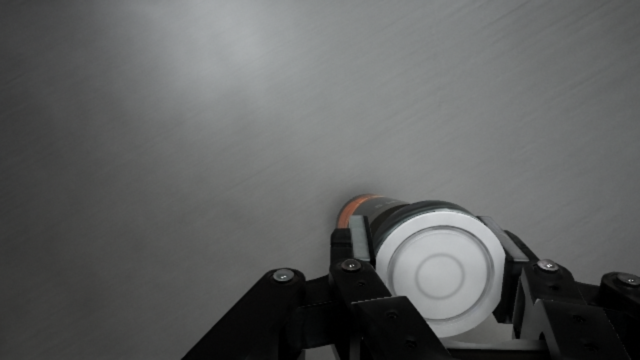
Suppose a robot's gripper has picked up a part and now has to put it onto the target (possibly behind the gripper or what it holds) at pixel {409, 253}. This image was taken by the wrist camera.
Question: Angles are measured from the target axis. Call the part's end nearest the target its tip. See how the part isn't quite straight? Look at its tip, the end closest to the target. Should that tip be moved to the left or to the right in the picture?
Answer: Left
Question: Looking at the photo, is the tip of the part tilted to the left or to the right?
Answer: To the right.
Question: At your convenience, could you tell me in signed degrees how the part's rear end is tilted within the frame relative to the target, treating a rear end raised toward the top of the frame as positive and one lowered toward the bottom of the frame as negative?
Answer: -11°
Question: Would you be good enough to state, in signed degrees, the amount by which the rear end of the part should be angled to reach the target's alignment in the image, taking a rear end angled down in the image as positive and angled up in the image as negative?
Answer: -11°
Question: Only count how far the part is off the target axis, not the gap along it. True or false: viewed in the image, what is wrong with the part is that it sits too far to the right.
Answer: False
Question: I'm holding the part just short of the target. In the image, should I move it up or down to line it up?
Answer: down
